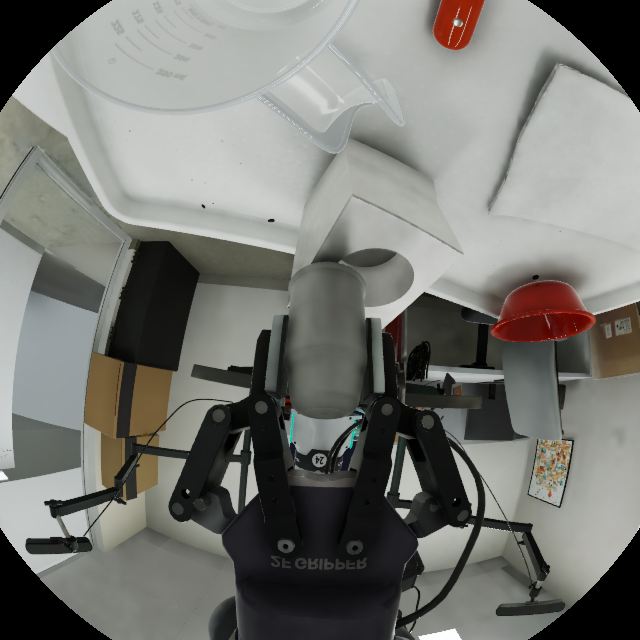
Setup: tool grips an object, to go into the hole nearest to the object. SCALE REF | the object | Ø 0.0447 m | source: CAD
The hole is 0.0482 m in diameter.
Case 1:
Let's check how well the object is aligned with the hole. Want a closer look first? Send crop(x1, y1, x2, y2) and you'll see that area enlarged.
crop(200, 180, 520, 500)
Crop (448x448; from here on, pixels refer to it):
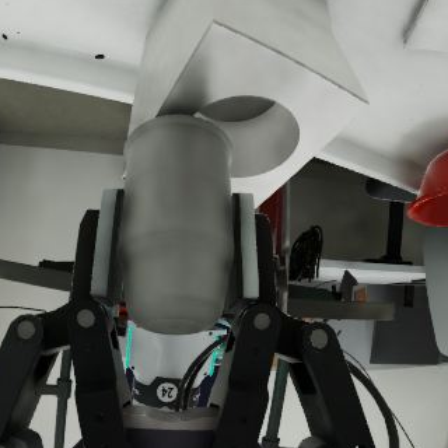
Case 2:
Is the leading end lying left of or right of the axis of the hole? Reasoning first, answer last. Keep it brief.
Leading end at x=178, y=152, hole at x=241, y=141
Gap along the axis ≈ 2.2 mm
Pushed straight in, it lands at x=178, y=148
Its miss has a component of 63.7 px left
Scale that way ≈ 2.44 px/mm
Offset = 63.7 / 2.44 = 26.1 mm
Final answer: left
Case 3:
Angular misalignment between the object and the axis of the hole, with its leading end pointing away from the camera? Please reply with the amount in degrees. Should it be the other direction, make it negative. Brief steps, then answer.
Leading end at x=178, y=152
50 mm back along its center line: x=175, y=263
If it were straight, that would be at x=175, y=265
The difference has a component of 1.9 px closer to the camera
At about 1.28 px/mm, that's 1.9 / 1.28 = 1.5 mm
Its tail end leans asin(1.5 / 50) = 2° that way, so its leading end points farther from the camera
Final answer: 2
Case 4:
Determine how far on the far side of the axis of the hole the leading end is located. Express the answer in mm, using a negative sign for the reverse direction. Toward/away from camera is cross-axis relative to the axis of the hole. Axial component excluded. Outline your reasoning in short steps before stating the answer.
Leading end at x=178, y=152, hole at x=241, y=141
Gap along the axis ≈ 2.2 mm
Pushed straight in, it lands at x=178, y=148
Its miss has a component of 4.7 px farther from the camera
Scale that way ≈ 1.66 px/mm
Offset = 4.7 / 1.66 = 2.8 mm
Final answer: 2.8
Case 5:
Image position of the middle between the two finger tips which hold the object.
x=177, y=198
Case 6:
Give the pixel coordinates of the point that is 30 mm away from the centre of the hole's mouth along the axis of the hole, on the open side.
x=248, y=202
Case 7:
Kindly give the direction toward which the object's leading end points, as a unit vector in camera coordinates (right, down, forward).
[0.03, -0.80, 0.60]
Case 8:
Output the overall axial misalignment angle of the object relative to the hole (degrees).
2
